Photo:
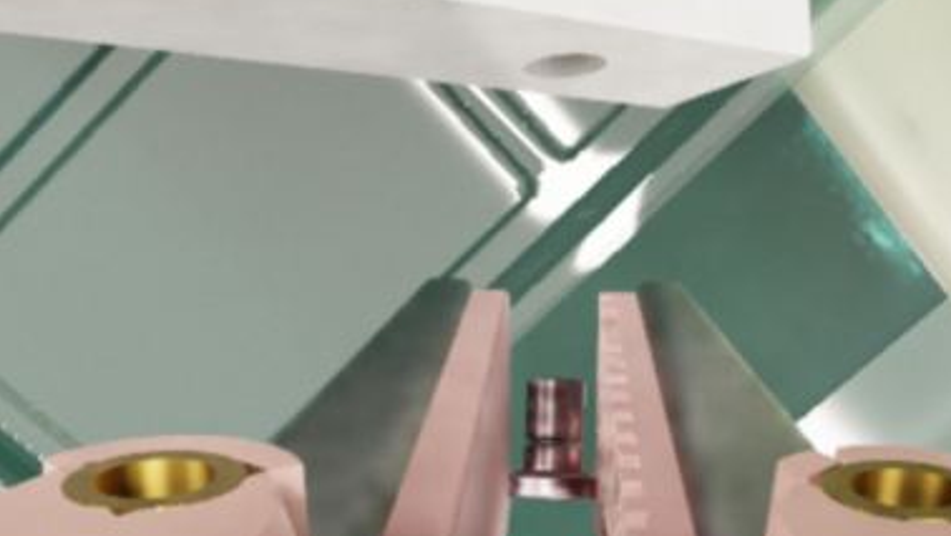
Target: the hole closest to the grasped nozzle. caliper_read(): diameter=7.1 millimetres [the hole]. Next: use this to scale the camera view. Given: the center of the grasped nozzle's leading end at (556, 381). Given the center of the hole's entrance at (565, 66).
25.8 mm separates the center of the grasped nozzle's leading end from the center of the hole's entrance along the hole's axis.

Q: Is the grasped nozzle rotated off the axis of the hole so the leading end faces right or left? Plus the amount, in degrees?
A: right, 6.6°
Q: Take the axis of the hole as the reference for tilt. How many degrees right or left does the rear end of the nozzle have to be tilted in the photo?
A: 6.6° right.
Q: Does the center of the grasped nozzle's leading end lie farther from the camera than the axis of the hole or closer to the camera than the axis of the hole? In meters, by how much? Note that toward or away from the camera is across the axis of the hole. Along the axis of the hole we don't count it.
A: farther, 0.003 m
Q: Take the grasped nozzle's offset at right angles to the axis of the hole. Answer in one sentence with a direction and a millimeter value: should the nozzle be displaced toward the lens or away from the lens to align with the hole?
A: It should be displaced 3 mm toward the lens.
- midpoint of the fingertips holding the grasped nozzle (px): (553, 408)
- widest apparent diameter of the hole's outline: 85 px
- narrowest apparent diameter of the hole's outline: 23 px
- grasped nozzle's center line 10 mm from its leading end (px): (552, 495)
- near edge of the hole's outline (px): (565, 54)
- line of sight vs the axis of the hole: 75.1°
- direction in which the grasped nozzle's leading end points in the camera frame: [0.03, -1.00, 0.00]
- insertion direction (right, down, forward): [-0.08, -0.99, -0.08]
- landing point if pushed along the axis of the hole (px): (530, 79)
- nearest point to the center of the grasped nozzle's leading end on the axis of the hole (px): (591, 377)
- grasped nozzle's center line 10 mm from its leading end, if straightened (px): (566, 495)
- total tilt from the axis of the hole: 8.0°
